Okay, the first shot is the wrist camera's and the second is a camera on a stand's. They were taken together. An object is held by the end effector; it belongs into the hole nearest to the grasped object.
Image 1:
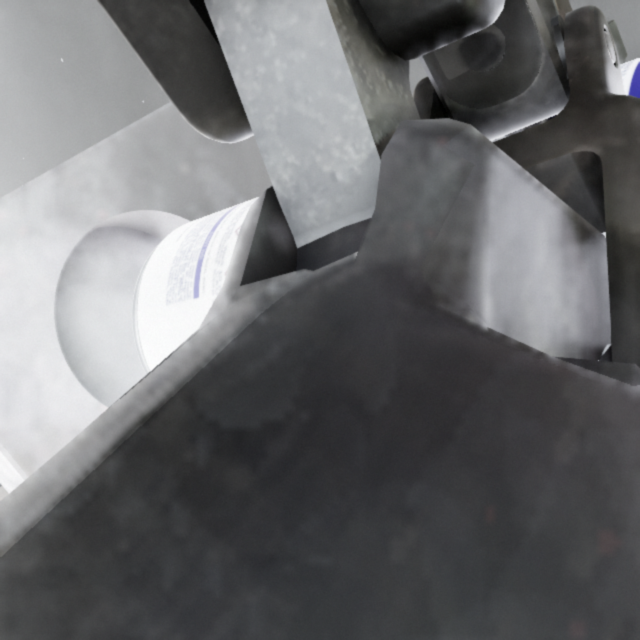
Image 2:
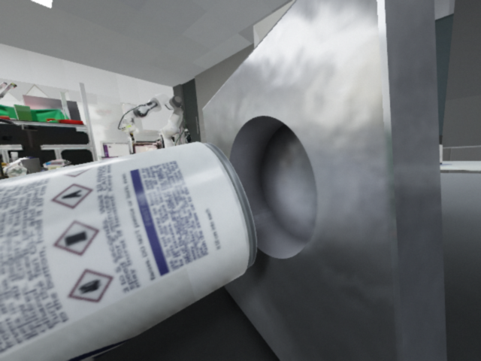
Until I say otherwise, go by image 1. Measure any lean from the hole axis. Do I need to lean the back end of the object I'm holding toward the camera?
Yes.
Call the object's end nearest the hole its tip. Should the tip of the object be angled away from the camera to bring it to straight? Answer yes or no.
yes
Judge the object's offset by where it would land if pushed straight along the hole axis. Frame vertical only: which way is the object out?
Toward the bottom
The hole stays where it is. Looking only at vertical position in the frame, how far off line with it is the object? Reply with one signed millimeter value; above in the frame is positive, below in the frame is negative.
-6.3 mm
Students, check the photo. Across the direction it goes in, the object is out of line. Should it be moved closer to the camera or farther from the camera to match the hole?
Closer
